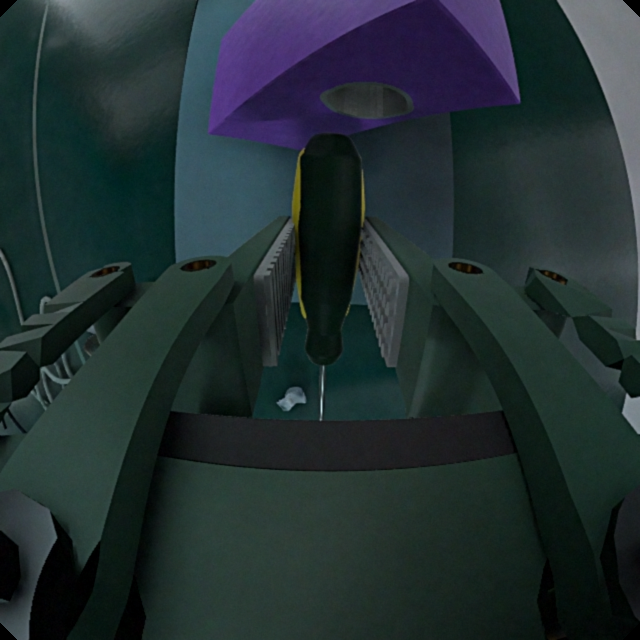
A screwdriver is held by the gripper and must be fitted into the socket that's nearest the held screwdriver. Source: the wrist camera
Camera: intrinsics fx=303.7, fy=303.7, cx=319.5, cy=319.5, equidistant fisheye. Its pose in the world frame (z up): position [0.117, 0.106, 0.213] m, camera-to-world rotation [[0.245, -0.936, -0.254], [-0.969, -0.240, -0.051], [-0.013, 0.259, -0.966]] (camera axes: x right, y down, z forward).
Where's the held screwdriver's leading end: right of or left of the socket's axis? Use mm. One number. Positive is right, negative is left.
-13

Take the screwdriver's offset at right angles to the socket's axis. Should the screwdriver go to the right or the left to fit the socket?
It should go to the right.

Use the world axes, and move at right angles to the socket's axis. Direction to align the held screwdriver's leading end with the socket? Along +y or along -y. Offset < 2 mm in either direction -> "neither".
-y

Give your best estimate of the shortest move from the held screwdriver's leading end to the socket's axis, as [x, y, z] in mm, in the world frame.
[2.5, -12.0, 7.0]

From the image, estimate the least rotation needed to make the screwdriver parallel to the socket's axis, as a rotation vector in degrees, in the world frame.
[-2, 9, 0]

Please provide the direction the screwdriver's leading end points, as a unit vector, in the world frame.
[0.96, 0.21, 0.16]

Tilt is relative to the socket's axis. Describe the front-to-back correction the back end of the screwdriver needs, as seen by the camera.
Leaning toward the camera

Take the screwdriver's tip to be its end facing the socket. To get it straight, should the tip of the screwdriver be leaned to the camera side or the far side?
Lean it 9.4° to the far side.

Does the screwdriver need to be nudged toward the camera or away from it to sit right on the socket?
Toward it

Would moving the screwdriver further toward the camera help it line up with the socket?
Yes

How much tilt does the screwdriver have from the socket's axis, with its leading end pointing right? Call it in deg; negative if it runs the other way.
0.3

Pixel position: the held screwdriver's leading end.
(331, 133)

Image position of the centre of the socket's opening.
(368, 102)

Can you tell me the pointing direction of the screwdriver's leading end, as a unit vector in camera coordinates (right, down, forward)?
[0.03, -0.91, -0.41]

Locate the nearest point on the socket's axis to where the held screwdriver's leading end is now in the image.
(367, 129)

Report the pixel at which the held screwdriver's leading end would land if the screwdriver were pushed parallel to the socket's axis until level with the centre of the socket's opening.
(332, 107)
